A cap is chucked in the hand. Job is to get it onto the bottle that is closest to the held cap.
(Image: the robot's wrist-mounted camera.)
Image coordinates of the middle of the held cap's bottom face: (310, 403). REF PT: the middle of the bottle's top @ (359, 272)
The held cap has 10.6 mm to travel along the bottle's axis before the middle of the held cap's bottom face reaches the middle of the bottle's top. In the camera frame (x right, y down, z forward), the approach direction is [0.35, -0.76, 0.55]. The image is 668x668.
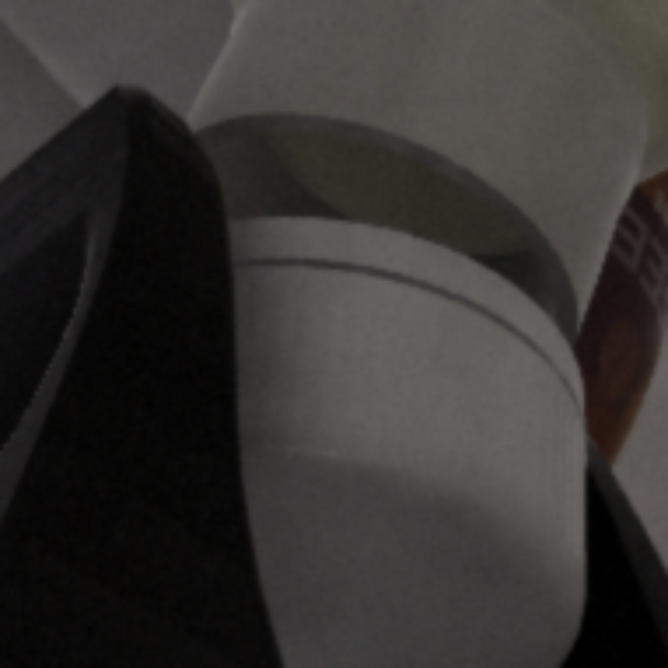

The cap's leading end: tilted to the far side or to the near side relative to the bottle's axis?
far side
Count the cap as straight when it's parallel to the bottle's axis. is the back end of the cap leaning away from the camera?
no
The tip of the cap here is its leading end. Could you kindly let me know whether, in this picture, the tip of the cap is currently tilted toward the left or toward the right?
The tip is tilted toward the left.
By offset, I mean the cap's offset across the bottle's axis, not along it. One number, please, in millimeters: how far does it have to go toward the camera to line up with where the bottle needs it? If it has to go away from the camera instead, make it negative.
+2.3 mm
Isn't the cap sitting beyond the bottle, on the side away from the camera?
Yes
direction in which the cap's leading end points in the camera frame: [0.08, -0.75, 0.66]
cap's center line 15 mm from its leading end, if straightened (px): (233, 581)
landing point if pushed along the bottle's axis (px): (358, 291)
